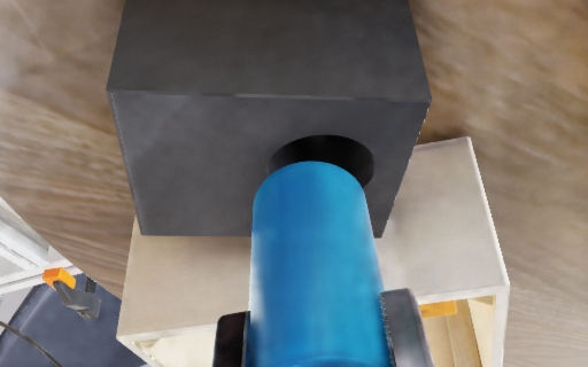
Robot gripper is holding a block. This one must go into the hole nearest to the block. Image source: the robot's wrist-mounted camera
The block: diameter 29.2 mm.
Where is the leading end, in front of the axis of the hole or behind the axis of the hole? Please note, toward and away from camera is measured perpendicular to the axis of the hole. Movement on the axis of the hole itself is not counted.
in front
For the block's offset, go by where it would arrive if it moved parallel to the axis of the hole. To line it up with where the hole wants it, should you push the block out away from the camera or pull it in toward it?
Push out
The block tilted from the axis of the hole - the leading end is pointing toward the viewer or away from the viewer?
away
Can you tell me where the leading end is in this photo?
[309, 206]
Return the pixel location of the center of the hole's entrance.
[321, 170]
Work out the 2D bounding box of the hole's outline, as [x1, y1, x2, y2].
[266, 134, 375, 202]
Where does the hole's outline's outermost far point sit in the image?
[322, 201]
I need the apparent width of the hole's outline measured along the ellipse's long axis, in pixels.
109
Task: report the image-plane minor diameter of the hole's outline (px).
67
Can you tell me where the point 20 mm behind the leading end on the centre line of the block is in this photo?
[313, 259]
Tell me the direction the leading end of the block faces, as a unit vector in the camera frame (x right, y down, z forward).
[-0.03, -0.58, 0.81]
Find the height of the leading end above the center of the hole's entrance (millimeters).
13.0
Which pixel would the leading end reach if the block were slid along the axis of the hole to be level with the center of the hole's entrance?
[307, 167]
